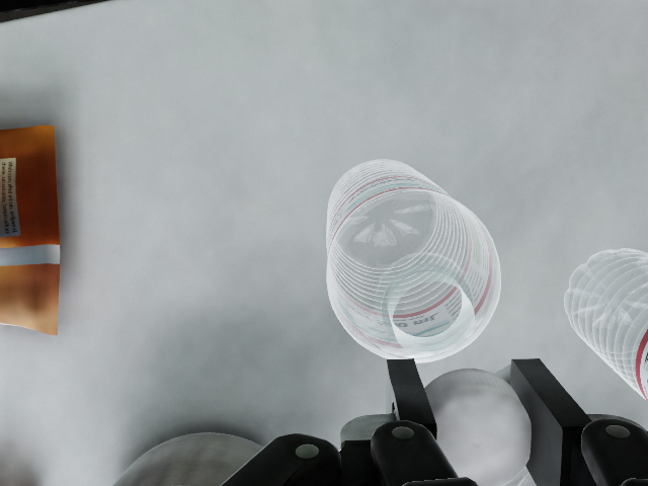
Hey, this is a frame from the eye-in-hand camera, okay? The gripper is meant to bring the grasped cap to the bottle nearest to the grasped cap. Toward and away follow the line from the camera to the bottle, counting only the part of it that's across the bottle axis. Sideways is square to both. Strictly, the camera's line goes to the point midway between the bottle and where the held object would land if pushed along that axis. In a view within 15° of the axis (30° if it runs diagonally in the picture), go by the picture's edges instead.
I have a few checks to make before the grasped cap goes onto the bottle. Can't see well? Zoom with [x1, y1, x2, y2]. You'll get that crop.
[310, 186, 610, 486]
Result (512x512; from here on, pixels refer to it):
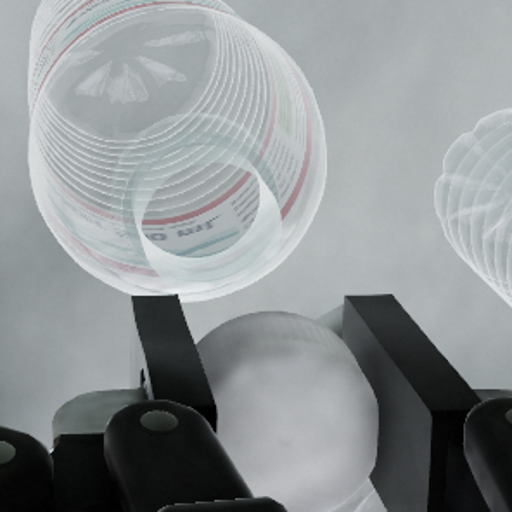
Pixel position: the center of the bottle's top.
[201, 209]
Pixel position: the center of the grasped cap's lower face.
[268, 399]
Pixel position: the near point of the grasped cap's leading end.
[230, 319]
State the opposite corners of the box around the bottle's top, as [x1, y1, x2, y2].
[124, 134, 278, 282]
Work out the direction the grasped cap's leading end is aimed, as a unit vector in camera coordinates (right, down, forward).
[0.01, -0.21, 0.98]
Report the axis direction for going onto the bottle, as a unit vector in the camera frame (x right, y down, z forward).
[0.00, -0.22, 0.98]
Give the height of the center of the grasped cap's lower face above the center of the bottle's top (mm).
40.8 mm
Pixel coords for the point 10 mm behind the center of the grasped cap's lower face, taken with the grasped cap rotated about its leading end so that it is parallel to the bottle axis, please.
[284, 435]
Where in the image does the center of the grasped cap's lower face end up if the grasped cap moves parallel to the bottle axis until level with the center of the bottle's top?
[219, 288]
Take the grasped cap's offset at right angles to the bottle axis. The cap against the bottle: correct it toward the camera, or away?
toward the camera
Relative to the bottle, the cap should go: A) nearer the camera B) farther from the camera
A
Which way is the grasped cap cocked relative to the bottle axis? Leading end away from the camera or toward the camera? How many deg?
Away, 1.0°
